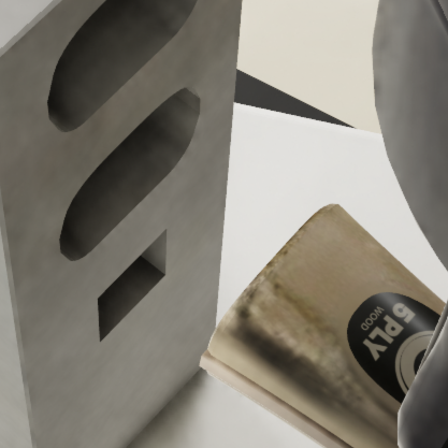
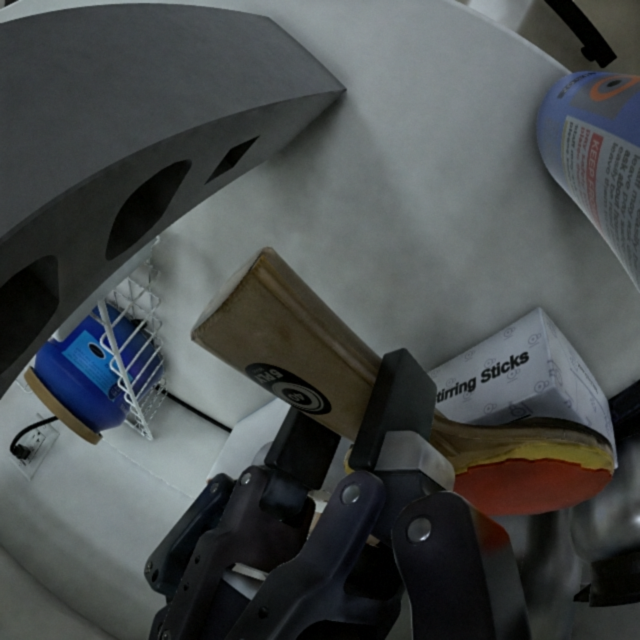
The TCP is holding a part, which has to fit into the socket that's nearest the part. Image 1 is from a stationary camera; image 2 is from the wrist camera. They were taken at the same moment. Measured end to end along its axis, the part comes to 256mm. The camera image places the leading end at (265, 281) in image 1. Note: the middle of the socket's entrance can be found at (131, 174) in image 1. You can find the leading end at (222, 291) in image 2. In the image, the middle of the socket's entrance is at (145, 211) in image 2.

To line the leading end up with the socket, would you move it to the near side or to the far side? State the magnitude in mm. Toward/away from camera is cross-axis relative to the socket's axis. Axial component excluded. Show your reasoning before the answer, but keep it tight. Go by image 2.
Image 2: leading end at (222, 291), socket at (145, 211)
Image 1: leading end at (265, 281), socket at (131, 174)
Let g be the gap along the axis, d the offset away from image 2's camera, and s the offset downward in image 2
s ≈ 0.6 mm
In image 2 it looks 27.7 mm out along the axis: 0.96 g + 0.28 d = 27.7
In image 1 it looks 0.6 mm across the axis (down is positive): 0.98 d + 0.22 s = 0.6
Solving: g = 28.7 mm, d = 0.5 mm
=> near side, 0.5 mm
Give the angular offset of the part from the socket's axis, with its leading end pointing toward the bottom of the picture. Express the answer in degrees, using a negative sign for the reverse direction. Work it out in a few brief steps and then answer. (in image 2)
Leading end at (222, 291)
50 mm back along its center line: (349, 394)
If it were straight, that would be at (346, 404)
The difference has a component of 9.7 px toward the top of the picture
At about 3.2 px/mm, that's 9.7 / 3.2 = 3.0 mm
Its tail end leans asin(3.0 / 50) = 3° that way, so its leading end points toward the bottom of the picture
=> 3
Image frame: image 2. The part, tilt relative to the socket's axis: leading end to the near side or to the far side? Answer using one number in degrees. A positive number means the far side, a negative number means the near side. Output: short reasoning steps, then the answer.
Leading end at (222, 291)
50 mm back along its center line: (349, 394)
If it were straight, that would be at (346, 404)
The difference has a component of 3.8 px to the far side
At about 1.79 px/mm, that's 3.8 / 1.79 = 2.1 mm
Its tail end leans asin(2.1 / 50) = 2° that way, so its leading end points to the near side
=> -2
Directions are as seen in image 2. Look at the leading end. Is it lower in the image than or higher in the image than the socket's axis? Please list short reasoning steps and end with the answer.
Leading end at (222, 291), socket at (145, 211)
Gap along the axis ≈ 28.7 mm
Pushed straight in, it lands at (144, 214)
Its miss has a component of 2.5 px toward the bottom of the picture
Scale that way ≈ 4.01 px/mm
Offset = 2.5 / 4.01 = 0.6 mm
=> lower
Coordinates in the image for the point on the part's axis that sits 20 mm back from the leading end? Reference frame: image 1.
(364, 361)
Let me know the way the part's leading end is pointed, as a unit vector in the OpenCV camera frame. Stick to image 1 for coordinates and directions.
[-0.76, -0.62, 0.21]
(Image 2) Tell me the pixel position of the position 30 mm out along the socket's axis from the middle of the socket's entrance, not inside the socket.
(227, 293)
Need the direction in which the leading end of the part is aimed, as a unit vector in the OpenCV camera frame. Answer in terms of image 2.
[-0.68, -0.61, -0.39]
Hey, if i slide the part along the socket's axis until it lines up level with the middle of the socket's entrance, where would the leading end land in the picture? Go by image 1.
(128, 177)
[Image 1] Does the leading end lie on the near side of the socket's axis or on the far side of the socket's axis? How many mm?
near side, 0.5 mm
